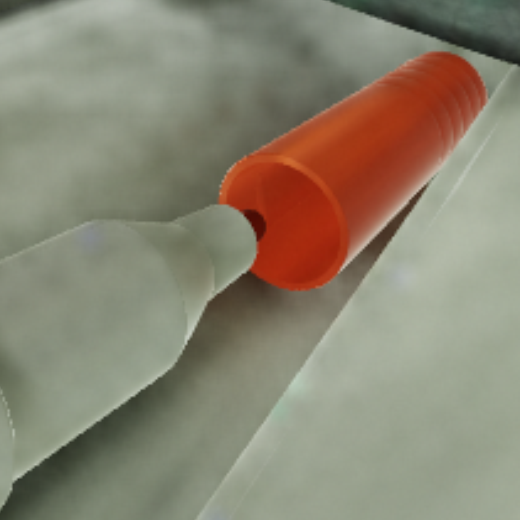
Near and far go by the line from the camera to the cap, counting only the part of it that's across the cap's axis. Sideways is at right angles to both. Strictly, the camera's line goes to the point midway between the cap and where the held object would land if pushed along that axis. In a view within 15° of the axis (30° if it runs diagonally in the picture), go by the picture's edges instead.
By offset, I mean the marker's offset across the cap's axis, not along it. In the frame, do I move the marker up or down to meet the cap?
down

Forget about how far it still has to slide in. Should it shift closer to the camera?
No

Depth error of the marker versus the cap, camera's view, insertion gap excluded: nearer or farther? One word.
nearer

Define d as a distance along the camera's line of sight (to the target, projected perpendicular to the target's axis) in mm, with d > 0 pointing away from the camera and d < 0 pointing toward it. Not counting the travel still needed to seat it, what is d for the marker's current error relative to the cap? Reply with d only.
-1

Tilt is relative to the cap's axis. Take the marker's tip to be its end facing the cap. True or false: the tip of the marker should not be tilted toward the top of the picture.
False

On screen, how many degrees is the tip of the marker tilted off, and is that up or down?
6°, down
